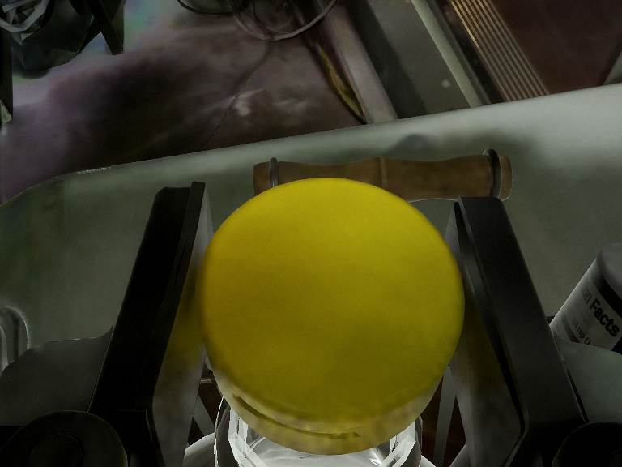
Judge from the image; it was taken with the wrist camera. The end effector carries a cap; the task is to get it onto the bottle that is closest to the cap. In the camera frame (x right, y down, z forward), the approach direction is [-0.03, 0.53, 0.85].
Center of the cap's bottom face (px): (326, 334)
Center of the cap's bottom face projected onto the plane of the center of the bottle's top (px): (324, 352)
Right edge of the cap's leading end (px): (445, 348)
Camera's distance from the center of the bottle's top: 10.3 cm
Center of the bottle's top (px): (322, 401)
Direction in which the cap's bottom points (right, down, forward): [-0.01, 0.52, 0.86]
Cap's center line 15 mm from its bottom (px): (330, 288)
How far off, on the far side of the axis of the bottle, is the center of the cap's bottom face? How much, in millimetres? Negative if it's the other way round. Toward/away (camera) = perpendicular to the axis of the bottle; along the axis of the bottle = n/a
8
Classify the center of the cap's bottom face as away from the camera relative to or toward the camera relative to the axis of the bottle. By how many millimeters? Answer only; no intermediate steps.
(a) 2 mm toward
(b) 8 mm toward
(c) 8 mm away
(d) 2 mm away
c
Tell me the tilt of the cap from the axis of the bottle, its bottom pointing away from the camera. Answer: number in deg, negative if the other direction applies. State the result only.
1
